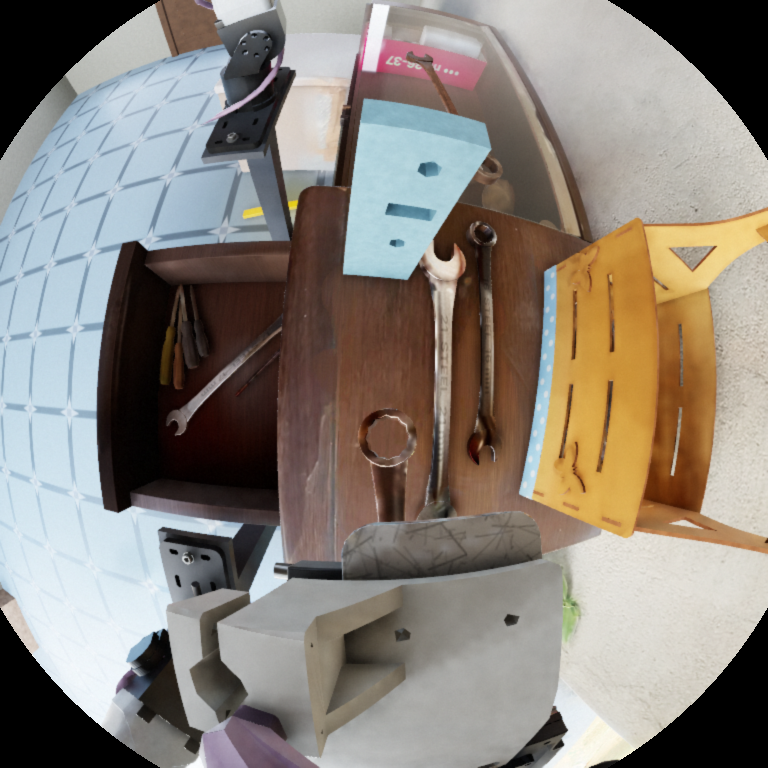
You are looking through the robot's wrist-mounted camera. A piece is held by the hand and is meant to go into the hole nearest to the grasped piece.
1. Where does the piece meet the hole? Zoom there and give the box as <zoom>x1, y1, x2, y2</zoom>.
<zoom>170, 180, 630, 640</zoom>
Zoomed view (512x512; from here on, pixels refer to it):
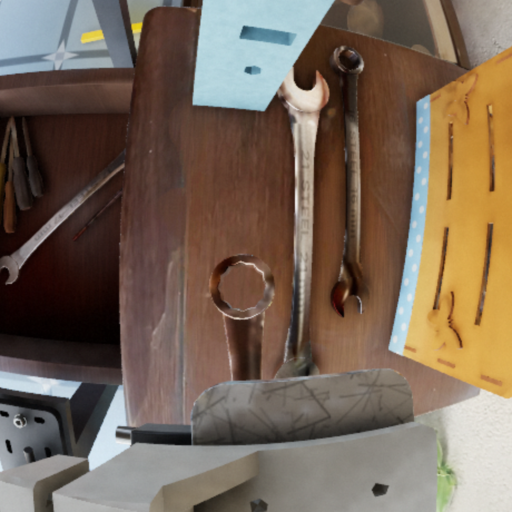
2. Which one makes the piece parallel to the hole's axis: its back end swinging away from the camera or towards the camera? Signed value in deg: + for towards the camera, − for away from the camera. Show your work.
If it were straight, the piece would be seen about 91° from end-on
It's seen about 80° from end-on
Its back end leans 91 - 80 = 11° towards the camera, so its leading end points away from the camera
So: -11
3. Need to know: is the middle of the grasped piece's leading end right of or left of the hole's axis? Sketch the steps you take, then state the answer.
Leading end at x=241, y=255, hole at x=267, y=35
Gap along the axis ≈ 118.7 mm
Pushed straight in, it lands at x=248, y=35
Its miss has a component of 19.6 px left
Scale that way ≈ 1.82 px/mm
Offset = 19.6 / 1.82 = 10.8 mm
So: left
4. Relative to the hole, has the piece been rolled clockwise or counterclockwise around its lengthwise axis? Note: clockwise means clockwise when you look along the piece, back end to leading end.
counterclockwise
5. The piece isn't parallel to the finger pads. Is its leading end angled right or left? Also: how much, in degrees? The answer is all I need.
0°
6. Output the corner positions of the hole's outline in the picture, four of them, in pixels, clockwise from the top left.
x=243, y=25, x=297, y=33, x=290, y=46, x=239, y=38
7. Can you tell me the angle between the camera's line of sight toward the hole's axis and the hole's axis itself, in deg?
54
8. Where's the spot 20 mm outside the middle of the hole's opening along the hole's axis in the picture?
x=267, y=65
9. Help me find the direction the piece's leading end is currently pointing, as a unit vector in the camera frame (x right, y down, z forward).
[-0.04, -0.97, 0.25]
